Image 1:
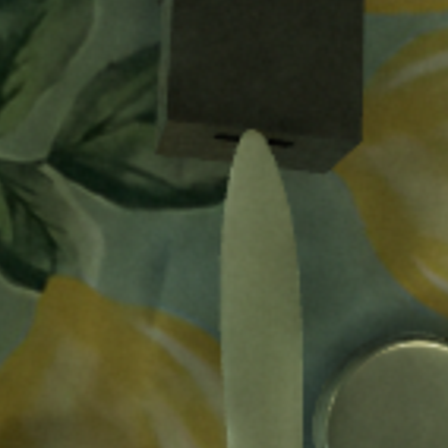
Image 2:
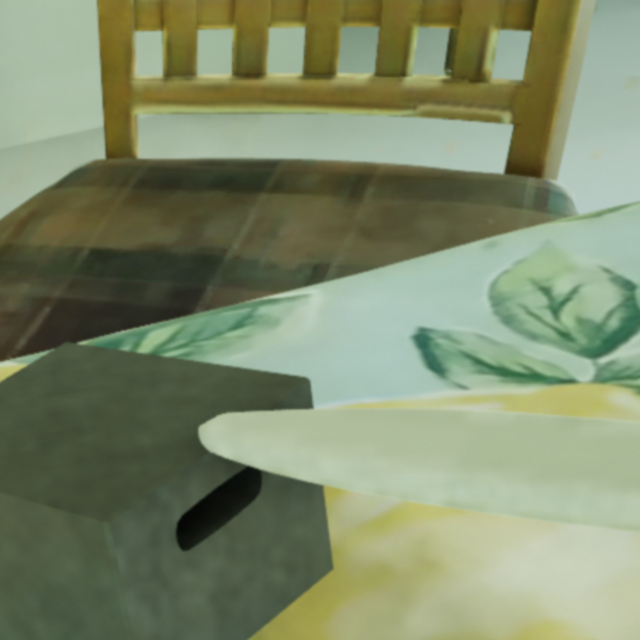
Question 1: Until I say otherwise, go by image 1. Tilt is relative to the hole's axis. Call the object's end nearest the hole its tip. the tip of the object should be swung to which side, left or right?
right
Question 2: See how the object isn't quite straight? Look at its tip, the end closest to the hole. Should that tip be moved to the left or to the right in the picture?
Right
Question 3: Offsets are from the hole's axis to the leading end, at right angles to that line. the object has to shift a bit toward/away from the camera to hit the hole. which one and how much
away, 9.8 mm
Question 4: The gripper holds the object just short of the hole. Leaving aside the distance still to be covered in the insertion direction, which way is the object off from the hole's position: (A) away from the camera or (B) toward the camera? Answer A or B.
B
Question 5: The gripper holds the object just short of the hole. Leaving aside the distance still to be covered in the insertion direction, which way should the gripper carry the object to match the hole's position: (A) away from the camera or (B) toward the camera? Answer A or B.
A
